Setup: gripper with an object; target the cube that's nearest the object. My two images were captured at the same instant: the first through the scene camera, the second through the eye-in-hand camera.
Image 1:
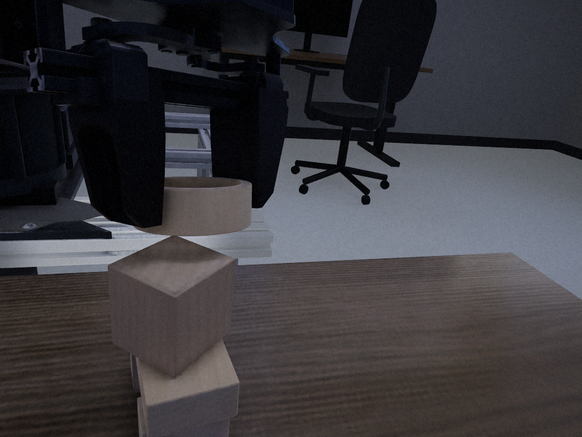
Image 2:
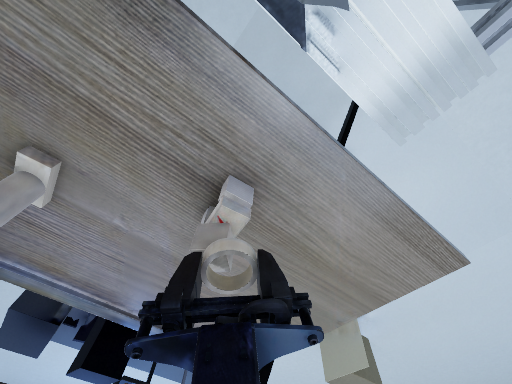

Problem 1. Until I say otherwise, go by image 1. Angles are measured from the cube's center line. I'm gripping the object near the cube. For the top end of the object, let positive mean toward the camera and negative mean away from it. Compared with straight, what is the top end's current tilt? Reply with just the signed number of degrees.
-13

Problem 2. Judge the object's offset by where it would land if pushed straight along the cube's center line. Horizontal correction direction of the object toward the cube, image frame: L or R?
L

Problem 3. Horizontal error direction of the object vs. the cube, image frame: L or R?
R

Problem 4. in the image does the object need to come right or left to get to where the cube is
left

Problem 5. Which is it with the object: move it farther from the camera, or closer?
Move it closer to the camera, 18.2 mm.

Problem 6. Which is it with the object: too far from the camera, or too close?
Too far from the camera, 18.2 mm.
